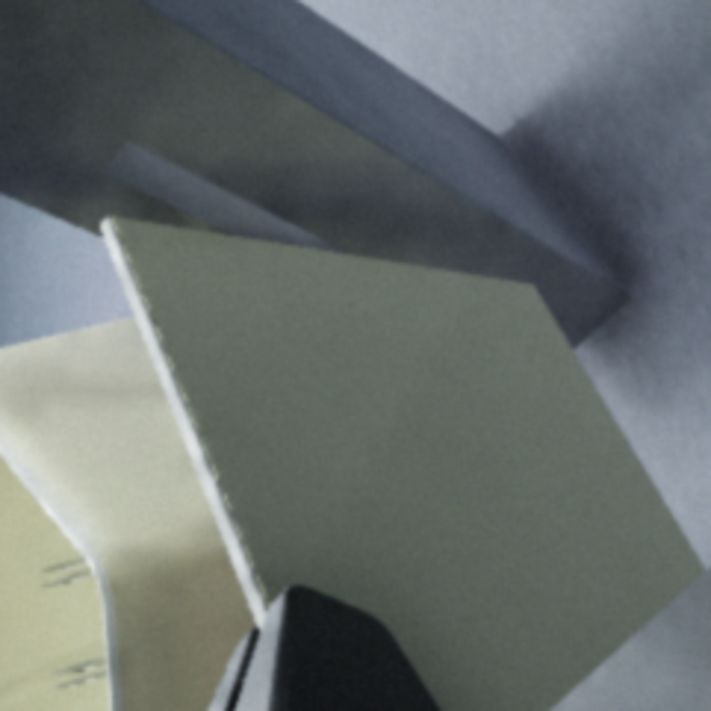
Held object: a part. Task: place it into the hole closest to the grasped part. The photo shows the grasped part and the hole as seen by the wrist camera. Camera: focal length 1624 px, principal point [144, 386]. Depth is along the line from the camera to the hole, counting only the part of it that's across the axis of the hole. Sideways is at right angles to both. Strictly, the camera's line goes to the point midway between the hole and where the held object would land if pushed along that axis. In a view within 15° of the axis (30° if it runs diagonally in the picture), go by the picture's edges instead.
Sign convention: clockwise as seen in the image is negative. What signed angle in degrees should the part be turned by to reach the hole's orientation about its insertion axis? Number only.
-18

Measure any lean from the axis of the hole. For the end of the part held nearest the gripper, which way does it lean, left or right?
left

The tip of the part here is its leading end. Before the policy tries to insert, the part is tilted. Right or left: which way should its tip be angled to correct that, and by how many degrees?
Left, 6 degrees

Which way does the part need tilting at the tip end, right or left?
Left

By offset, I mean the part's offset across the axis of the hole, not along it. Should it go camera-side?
No.

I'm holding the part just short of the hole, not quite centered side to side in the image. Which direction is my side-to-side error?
Rightward.

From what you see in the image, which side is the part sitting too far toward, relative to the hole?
The right

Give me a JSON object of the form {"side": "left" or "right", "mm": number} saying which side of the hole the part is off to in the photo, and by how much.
{"side": "right", "mm": 3.4}
